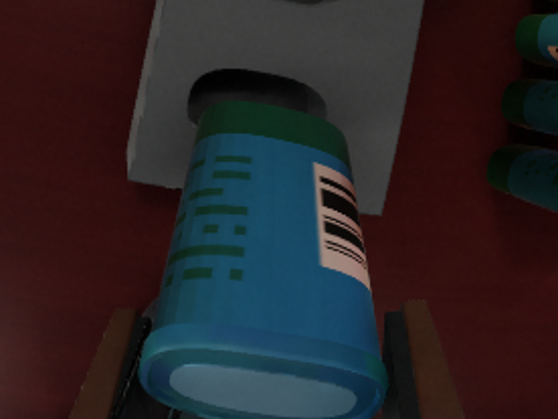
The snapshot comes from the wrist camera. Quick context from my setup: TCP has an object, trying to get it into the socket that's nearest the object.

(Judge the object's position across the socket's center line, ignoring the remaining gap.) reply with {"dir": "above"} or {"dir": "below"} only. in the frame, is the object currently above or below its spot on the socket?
{"dir": "below"}
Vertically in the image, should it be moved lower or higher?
Higher
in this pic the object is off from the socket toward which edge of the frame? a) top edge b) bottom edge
b
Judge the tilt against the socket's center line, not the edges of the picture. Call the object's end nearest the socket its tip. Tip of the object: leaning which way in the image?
Right
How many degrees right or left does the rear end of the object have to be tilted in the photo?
14° right.
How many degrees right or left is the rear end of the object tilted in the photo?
14° left.
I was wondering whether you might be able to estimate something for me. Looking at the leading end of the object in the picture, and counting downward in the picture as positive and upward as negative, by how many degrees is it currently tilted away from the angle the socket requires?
-22°
